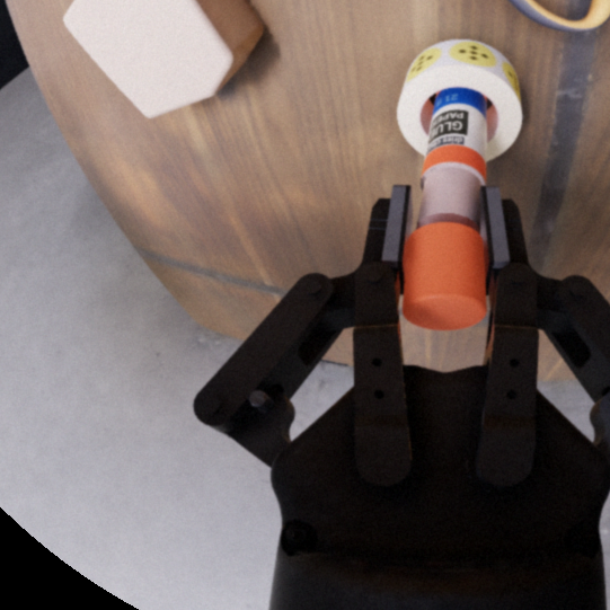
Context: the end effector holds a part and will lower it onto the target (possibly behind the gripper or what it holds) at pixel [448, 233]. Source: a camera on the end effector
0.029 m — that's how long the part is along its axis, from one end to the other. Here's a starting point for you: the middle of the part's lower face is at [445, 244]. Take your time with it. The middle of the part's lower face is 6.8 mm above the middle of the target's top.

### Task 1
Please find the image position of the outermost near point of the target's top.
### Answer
[450, 212]
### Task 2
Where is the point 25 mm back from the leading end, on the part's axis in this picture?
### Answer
[444, 306]
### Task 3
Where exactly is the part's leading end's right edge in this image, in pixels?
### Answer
[482, 245]
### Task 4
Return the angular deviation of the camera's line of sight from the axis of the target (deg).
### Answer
52.9°
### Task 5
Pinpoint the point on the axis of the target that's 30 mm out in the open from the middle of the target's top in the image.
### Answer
[440, 303]
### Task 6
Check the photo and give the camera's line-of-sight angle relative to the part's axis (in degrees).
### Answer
54.7°
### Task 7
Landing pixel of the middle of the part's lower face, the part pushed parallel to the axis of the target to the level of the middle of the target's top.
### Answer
[446, 230]
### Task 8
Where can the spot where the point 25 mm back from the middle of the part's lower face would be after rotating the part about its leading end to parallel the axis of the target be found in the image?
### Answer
[438, 305]
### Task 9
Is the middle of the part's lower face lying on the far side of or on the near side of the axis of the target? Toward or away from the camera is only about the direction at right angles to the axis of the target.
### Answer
near side
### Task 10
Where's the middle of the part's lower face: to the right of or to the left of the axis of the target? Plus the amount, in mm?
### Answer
left, 0.6 mm
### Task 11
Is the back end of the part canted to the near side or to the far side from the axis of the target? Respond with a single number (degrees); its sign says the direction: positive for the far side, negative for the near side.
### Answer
0.0
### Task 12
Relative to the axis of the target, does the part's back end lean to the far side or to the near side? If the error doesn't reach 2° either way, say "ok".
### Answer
ok
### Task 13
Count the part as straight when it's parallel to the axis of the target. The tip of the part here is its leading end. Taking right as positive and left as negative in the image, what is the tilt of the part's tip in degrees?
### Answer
-4.8°
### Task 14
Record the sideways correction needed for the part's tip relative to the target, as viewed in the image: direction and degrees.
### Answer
Right, 4.8°
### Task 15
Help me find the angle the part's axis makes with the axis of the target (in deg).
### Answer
4.8°
